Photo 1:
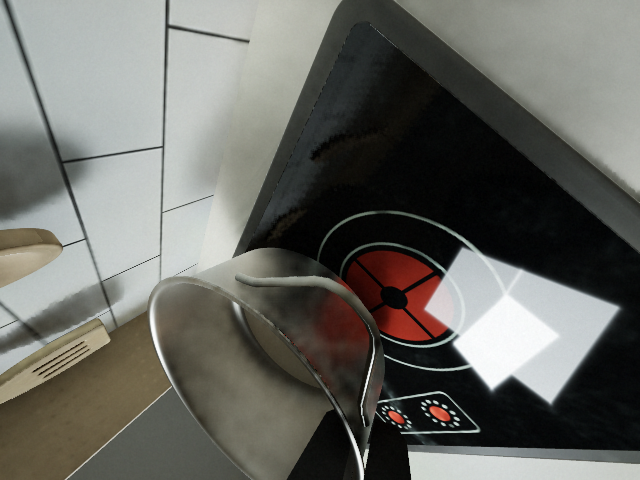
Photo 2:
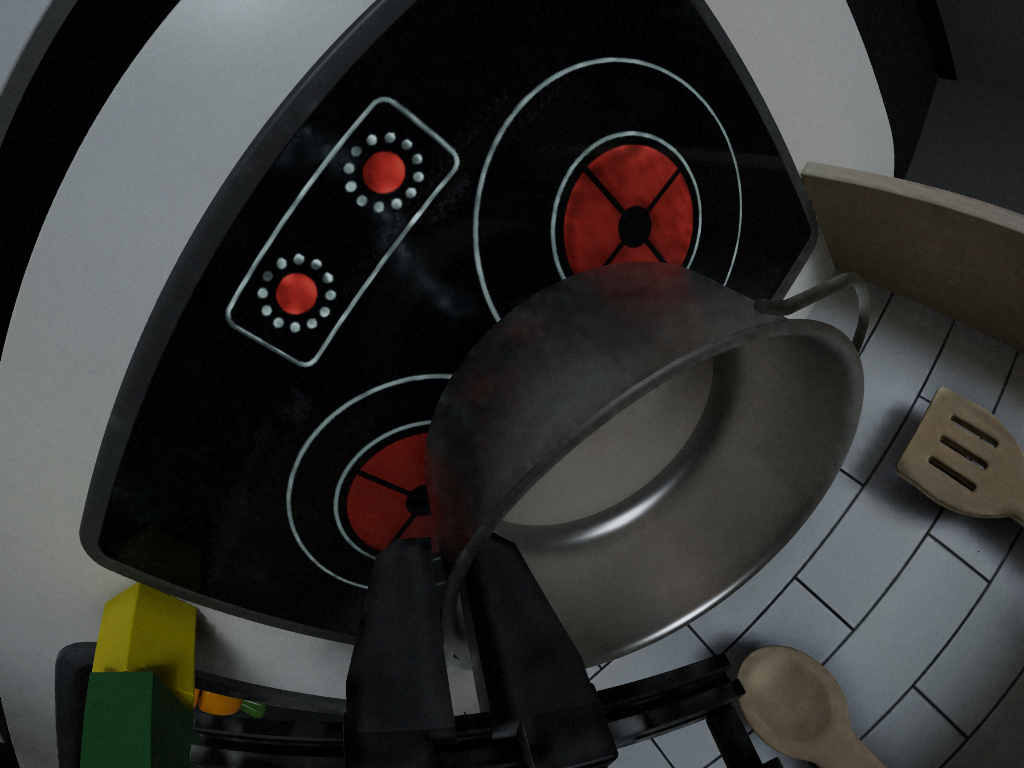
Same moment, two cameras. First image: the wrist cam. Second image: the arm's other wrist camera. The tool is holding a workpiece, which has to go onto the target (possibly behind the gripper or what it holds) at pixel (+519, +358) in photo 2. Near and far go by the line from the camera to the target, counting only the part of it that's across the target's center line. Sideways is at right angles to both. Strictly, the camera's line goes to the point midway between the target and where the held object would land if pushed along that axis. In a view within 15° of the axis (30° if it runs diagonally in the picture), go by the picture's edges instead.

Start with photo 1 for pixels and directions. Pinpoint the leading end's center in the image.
(298, 327)
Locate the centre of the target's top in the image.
(341, 337)
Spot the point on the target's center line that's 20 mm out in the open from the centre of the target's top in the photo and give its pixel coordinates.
(325, 361)
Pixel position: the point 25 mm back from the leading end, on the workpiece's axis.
(272, 356)
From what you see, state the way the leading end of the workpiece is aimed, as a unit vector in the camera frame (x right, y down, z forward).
[0.49, -0.34, 0.80]
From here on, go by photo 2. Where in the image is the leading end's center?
(596, 423)
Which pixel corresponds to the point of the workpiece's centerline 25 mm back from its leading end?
(637, 477)
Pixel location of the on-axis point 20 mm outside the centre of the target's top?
(550, 386)
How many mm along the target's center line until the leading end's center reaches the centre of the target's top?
18 mm
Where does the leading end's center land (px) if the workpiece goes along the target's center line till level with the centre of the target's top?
(567, 397)
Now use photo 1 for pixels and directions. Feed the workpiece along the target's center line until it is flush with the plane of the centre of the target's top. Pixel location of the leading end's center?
(315, 308)
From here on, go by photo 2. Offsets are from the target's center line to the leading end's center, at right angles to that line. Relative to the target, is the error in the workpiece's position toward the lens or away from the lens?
Away from the lens
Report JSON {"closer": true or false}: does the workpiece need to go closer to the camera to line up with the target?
{"closer": true}
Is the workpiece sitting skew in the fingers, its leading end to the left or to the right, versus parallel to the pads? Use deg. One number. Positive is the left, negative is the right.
8
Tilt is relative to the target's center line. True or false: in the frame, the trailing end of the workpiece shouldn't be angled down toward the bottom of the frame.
True
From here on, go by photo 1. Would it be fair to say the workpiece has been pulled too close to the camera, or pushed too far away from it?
pulled
